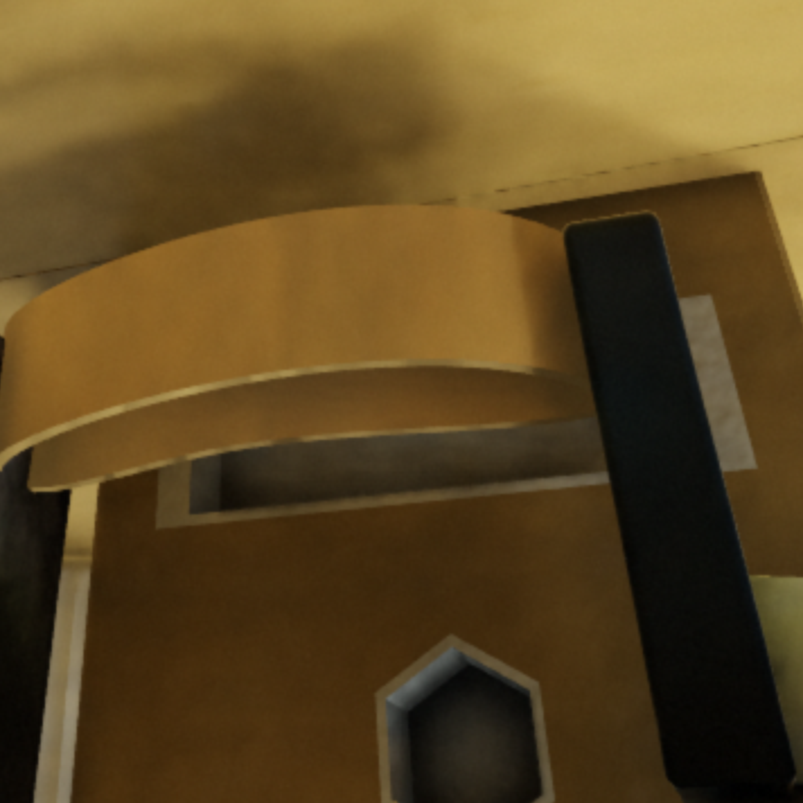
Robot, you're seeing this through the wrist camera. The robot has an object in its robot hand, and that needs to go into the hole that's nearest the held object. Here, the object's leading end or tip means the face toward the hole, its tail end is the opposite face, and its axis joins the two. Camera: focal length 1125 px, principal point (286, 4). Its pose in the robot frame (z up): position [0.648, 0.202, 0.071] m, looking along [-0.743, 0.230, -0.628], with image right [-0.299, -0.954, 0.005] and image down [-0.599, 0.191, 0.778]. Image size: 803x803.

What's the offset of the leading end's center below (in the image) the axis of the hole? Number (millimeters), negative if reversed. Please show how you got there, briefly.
Leading end at (299, 386), hole at (430, 413)
Gap along the axis ≈ 33.2 mm
Pushed straight in, it lands at (385, 488)
Its miss has a component of 71.3 px down in the image
Scale that way ≈ 9.06 px/mm
Offset = 71.3 / 9.06 = 7.9 mm
Final answer: 7.9
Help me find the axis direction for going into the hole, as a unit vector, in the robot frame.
[-1.00, 0.00, 0.00]
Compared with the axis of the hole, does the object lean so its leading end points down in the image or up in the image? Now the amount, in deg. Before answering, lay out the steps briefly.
Leading end at (299, 386)
10 mm back along its center line: (264, 344)
If it were straight, that would be at (264, 344)
The difference has a component of 0.2 px down in the image
At about 11.61 px/mm, that's 0.2 / 11.61 = 0.0 mm
Its tail end leans asin(0.0 / 10) = 0° that way
Final answer: 0 deg
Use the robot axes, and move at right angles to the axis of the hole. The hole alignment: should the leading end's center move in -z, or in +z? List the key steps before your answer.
Move right ≈ 5.7 mm, along [0.00, -1.00, 0.00]
Move down in the image ≈ -7.9 mm, along [0.00, 0.00, 1.00]
z: 5.7 × 0.0 + -7.9 × 1.0 = -7.9 mm
Final answer: -z
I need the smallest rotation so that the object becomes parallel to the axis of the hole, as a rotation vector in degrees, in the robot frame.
[0, 0, 0]
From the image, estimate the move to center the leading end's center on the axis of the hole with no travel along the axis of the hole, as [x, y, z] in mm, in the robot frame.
[0.0, -5.7, -7.8]
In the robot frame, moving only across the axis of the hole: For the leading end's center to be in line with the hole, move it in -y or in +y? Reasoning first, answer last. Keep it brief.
Move right ≈ 5.7 mm, along [0.00, -1.00, 0.00]
Move down in the image ≈ -7.9 mm, along [0.00, 0.00, 1.00]
y: 5.7 × -1.0 + -7.9 × 0.0 = -5.7 mm
Final answer: -y
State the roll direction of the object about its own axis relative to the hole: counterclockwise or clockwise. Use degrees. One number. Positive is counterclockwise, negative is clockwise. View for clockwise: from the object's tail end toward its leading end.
1
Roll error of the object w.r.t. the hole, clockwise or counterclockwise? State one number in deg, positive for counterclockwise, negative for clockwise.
1
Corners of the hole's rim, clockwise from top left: (194, 373), (676, 309), (713, 460), (189, 514)
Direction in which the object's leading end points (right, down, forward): [0.30, 0.60, 0.74]
